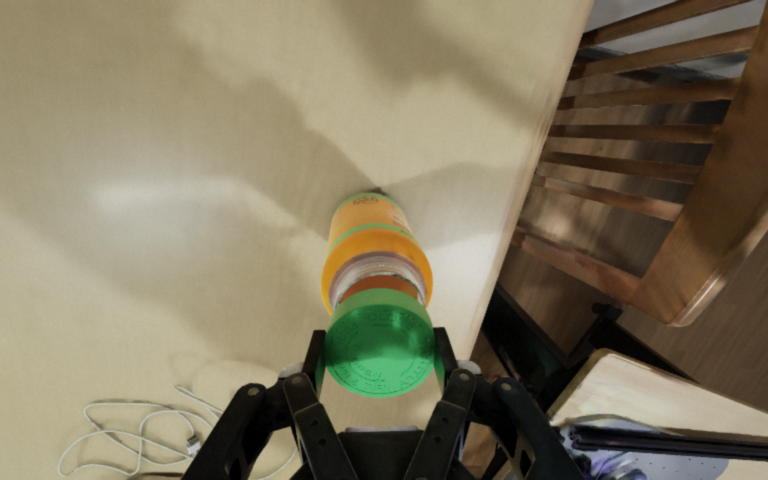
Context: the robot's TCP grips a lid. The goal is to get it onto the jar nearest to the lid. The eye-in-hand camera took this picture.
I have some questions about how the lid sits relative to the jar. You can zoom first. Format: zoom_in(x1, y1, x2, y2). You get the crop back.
zoom_in(270, 260, 450, 440)
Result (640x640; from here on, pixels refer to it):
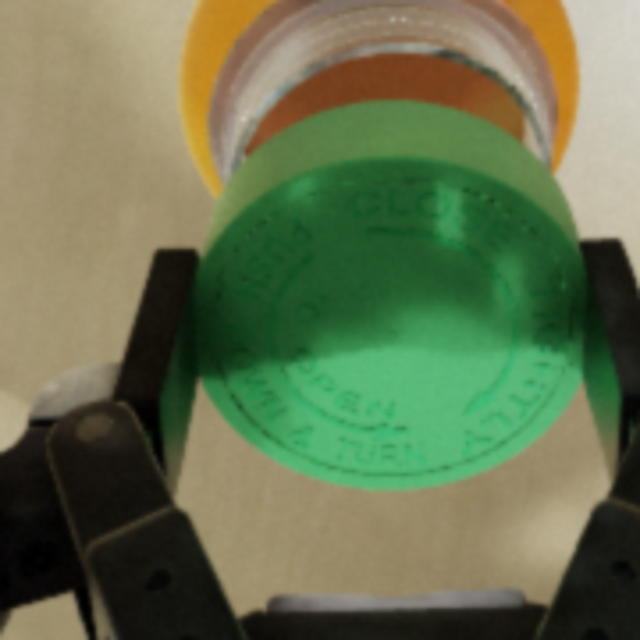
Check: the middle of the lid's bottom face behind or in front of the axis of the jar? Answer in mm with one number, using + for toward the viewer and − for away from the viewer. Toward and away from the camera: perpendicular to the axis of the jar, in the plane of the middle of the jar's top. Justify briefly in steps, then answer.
Leading end at [392, 266], jar at [392, 190]
Gap along the axis ≈ 7.2 mm
Pushed straight on, it lands at [389, 243]
Its miss has a component of 52.1 px away from the viewer
Scale that way ≈ 4.44 px/mm
Offset = 52.1 / 4.44 = 11.7 mm
Final answer: -11.7
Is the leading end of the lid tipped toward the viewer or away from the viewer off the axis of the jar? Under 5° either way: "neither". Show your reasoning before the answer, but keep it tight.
If it were straight, the lid would be seen about 37° from end-on
It's seen about 37° from end-on
Its rear end leans 37 - 37 = 0°
Final answer: neither
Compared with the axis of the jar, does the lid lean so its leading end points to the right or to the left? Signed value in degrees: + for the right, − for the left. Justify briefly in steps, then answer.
Leading end at [392, 266]
10 mm back along its center line: [392, 302]
If it were straight, that would be at [396, 302]
The difference has a component of 4.2 px to the left
At about 5.64 px/mm, that's 4.2 / 5.64 = 0.7 mm
Its rear end leans asin(0.7 / 10) = 4° that way, so its leading end points to the right
Final answer: 4
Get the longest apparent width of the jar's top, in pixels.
327
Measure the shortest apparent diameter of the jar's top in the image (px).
279
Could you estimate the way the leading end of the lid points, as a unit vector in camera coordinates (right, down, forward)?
[-0.02, -0.34, 0.94]
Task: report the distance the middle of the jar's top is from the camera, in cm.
21.1 cm
